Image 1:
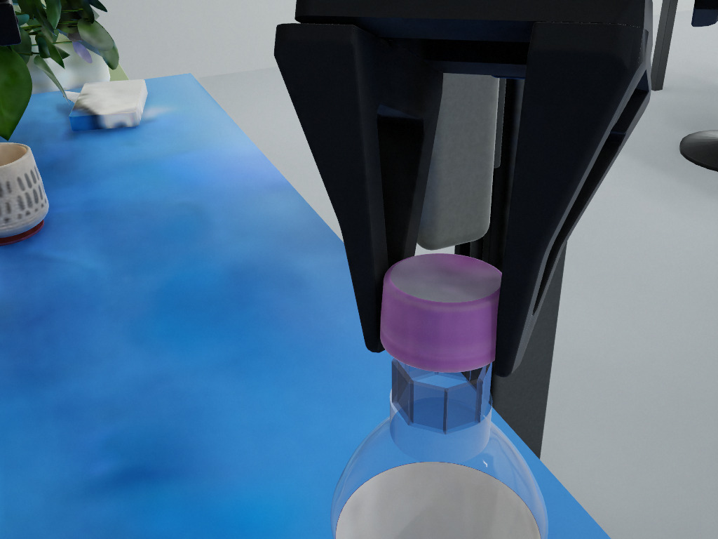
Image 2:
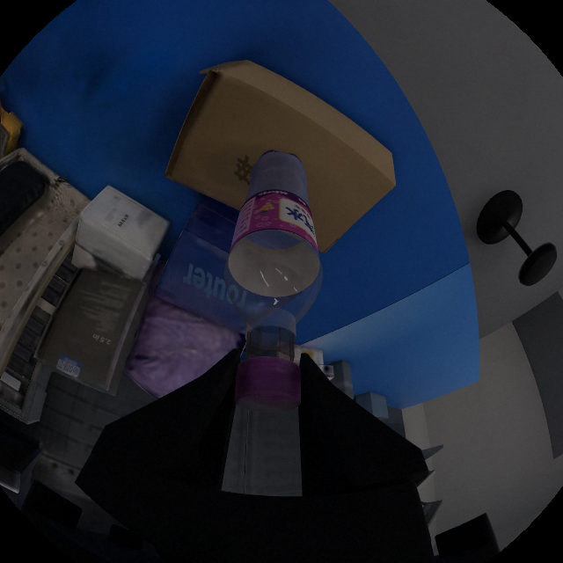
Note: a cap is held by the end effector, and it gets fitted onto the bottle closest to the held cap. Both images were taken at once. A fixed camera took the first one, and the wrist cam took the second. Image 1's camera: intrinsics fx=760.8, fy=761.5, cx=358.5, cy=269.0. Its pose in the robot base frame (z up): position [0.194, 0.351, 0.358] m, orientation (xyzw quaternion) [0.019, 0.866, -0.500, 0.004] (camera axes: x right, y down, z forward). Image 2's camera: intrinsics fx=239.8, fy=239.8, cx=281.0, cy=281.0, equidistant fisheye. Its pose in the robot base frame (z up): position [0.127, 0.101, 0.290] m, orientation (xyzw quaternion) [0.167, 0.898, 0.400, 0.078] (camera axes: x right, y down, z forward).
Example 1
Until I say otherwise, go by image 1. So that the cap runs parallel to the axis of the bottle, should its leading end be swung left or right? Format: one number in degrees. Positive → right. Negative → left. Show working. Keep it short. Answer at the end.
Leading end at (441, 339)
10 mm back along its center line: (444, 303)
If it were straight, that would be at (443, 304)
The difference has a component of 0.9 px right
At about 4.23 px/mm, that's 0.9 / 4.23 = 0.2 mm
Its rear end leans asin(0.2 / 10) = 1° that way, so its leading end points left
Final answer: 1

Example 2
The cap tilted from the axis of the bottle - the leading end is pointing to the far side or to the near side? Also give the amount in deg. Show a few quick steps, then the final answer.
If it were straight, the cap would be seen about 55° from end-on
It's seen about 60° from end-on
Its rear end leans 60 - 55 = 5° to the far side, so its leading end points to the near side
Final answer: Near side, 5°
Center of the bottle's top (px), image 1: (442, 360)
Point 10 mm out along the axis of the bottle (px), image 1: (443, 326)
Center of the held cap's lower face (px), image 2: (268, 371)
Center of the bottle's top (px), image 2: (269, 360)
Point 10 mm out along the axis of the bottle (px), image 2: (269, 379)
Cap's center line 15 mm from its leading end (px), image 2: (267, 400)
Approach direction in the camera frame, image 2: [0.01, -0.74, 0.67]
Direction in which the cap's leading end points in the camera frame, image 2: [0.01, -0.68, 0.73]
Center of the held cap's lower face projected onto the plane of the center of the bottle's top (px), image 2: (269, 359)
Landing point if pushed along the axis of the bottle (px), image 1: (441, 359)

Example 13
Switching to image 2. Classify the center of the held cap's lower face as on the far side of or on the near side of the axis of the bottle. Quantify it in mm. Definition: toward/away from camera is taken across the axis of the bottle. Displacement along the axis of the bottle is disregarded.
Near side, 0.3 mm
